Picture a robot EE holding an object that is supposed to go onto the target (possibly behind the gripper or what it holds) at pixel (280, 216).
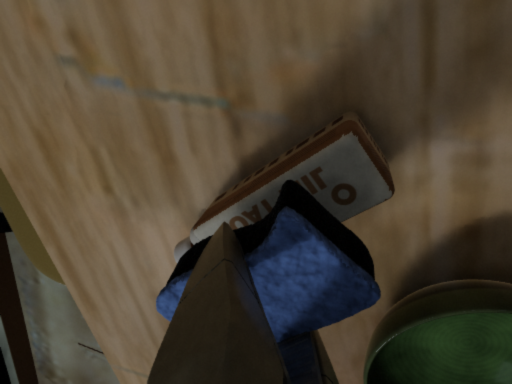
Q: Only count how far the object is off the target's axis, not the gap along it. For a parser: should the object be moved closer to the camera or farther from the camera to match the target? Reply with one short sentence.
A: It should be moved closer to the camera.
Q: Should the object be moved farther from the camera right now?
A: No
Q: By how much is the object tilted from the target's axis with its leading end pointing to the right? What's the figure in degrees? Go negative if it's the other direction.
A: -6.4
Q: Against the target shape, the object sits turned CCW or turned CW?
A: CCW
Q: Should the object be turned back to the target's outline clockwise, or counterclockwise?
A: clockwise
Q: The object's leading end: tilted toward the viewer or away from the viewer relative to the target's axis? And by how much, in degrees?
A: 2.0° away
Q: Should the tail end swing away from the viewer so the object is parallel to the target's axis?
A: yes
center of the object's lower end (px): x=266, y=254
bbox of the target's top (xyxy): [191, 134, 392, 276]
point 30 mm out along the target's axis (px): x=272, y=239
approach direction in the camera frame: [0.25, -0.44, 0.86]
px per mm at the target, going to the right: 1.4
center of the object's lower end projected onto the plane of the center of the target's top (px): x=277, y=227
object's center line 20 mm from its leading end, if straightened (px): x=259, y=274
